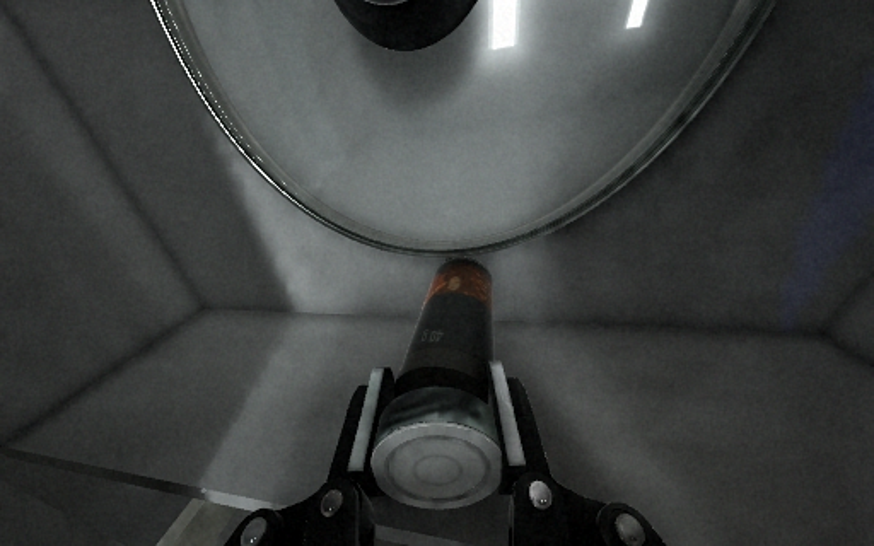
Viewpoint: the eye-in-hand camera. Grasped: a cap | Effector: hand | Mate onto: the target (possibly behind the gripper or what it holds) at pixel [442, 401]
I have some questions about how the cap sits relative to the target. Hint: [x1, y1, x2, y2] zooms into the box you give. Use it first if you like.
[350, 340, 540, 530]
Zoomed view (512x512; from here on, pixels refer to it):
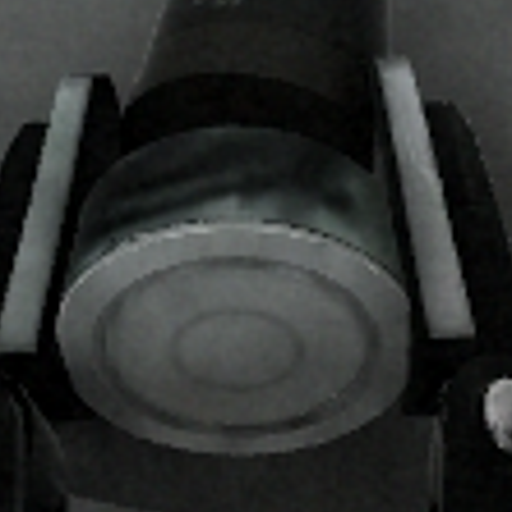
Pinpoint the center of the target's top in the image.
(251, 167)
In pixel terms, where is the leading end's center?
(237, 243)
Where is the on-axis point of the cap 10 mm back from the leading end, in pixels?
(236, 325)
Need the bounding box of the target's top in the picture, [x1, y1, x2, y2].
[119, 72, 392, 246]
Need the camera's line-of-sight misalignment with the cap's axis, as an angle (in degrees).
54°
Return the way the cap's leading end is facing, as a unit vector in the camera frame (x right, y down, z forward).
[0.01, -0.40, 0.92]
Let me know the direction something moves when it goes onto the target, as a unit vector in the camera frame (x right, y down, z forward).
[0.17, -0.50, 0.85]
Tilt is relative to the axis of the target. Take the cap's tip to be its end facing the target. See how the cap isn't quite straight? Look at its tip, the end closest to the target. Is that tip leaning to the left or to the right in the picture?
Left
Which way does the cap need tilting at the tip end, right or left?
Right
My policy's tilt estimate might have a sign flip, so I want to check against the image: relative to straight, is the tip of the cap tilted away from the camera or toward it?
The tip is tilted away from the camera.
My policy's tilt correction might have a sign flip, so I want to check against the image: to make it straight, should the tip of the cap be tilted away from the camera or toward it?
The tip should be tilted toward the camera.
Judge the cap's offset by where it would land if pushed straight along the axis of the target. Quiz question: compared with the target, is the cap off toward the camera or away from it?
Toward it
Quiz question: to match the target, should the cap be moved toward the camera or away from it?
Away from it
